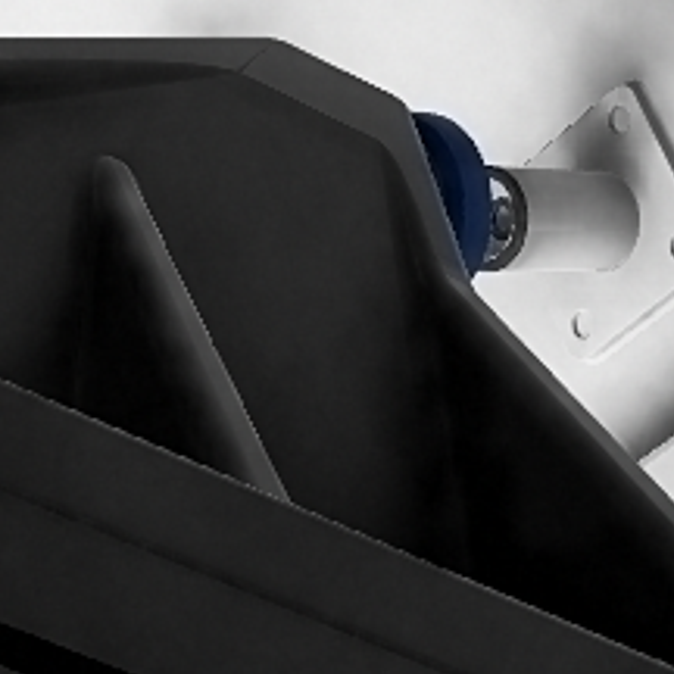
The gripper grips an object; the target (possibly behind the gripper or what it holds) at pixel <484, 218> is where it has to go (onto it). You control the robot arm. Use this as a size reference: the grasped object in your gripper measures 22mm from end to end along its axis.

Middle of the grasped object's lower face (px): (424, 211)
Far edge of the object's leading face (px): (356, 210)
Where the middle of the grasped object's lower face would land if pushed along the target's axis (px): (527, 213)
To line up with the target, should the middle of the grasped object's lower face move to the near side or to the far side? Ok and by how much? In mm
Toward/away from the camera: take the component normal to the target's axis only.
4.6 mm to the far side
